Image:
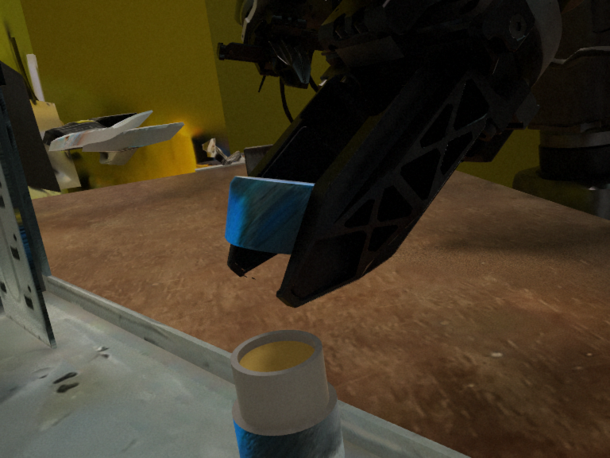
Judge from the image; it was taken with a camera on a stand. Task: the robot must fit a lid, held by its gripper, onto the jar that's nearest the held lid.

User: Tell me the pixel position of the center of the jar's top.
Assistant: (276, 351)
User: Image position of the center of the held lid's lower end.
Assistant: (281, 245)
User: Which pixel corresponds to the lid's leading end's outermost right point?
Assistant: (337, 250)
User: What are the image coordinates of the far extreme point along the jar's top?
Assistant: (274, 330)
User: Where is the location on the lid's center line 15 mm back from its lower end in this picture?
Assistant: (286, 194)
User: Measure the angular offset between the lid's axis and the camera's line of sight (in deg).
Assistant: 82°
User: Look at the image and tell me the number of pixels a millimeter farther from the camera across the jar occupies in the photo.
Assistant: 1.6
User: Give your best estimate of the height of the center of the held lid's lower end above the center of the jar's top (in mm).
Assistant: 28.9 mm
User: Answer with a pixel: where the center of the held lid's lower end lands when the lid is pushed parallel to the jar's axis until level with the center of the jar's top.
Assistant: (294, 334)
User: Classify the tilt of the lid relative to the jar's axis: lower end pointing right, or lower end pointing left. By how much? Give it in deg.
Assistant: Left, 14°
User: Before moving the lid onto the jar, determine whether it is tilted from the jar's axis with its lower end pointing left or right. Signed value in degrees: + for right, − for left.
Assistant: -14
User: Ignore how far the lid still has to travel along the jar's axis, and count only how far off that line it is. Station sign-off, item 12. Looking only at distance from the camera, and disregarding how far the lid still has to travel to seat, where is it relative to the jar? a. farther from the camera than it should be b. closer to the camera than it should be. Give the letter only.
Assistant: a
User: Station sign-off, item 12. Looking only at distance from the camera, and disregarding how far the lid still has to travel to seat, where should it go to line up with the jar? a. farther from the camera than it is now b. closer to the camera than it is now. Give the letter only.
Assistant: b
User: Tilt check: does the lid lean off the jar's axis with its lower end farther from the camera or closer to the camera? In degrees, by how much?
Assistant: Closer, 8°
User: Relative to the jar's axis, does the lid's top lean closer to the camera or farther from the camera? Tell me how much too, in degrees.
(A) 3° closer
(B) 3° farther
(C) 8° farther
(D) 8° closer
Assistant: C
